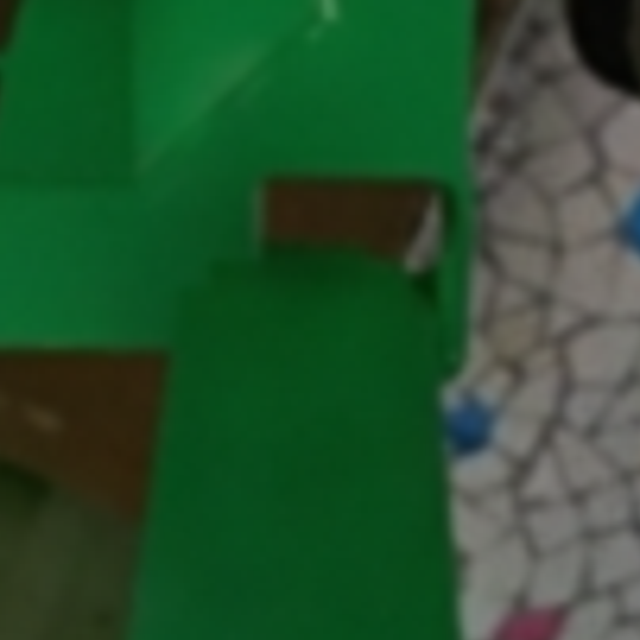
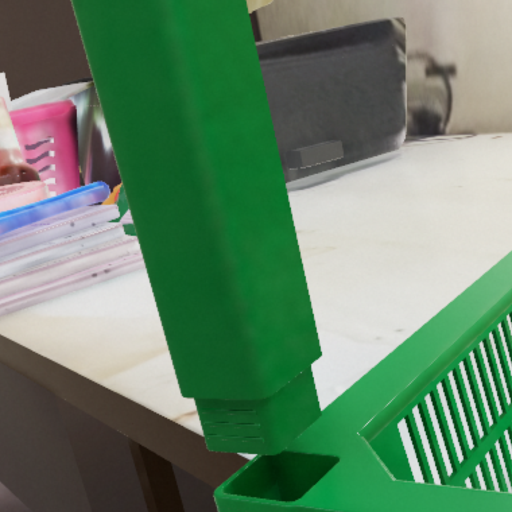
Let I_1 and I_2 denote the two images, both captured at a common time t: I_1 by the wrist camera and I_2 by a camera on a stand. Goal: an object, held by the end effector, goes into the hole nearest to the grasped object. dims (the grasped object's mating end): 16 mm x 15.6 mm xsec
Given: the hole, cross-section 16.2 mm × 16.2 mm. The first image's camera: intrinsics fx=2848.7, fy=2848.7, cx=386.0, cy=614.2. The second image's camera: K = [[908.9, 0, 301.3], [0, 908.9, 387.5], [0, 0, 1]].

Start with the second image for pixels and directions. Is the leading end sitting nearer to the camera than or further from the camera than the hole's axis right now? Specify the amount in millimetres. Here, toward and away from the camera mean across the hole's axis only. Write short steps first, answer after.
The second image: leading end at [263, 433], hole at [281, 475]
The first image: leading end at [310, 352], hole at [353, 274]
Let g be the gap along the axis, d the offset away from the second image's camera, and s the offset to the right in the second image
s ≈ -1.4 mm
In the second image it looks 7.9 mm out along the axis: 0.9 g + 0.44 d = 7.9
In the first image it looks -3.4 mm across the axis (right is positive): -0.79 d - 0.61 s = -3.4
Solving: g = 6.1 mm, d = 5.4 mm
Answer: 5.4 mm further
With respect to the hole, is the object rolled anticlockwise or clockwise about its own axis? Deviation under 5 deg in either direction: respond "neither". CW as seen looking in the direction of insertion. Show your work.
Across its leading end, its midline runs from [229, 431] to [300, 435]
Matched to the hole, that would run from [229, 431] to [299, 436]
So it's rolled about 1° anticlockwise
Answer: neither
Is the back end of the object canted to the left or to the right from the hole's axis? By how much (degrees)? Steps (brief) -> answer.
Leading end at [263, 433]
50 mm back along its center line: [194, 152]
If it were straight, that would be at [198, 151]
The difference has a component of 4.8 px to the left
At about 6.31 px/mm, that's 4.8 / 6.31 = 0.8 mm
Its back end leans asin(0.8 / 50) = 1° that way, so its leading end points to the right
Answer: 1 deg left
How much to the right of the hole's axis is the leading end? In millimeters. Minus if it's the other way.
-1.4
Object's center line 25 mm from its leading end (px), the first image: [306, 477]
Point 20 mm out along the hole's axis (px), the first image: [353, 359]
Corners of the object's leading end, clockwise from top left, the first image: [210, 258], [410, 259], [407, 444], [213, 442]
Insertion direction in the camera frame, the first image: [-0.01, -0.42, 0.91]
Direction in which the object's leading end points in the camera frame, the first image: [-0.01, -0.44, 0.90]
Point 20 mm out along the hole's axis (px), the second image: [257, 370]
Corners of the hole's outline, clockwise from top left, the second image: [218, 492], [269, 450], [343, 457], [295, 503]
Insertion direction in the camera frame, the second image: [0.19, 0.91, 0.36]
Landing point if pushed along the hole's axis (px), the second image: [270, 463]
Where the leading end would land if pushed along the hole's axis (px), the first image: [311, 326]
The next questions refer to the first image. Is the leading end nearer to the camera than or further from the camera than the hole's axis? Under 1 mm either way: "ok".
Further
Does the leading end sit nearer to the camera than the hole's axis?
No
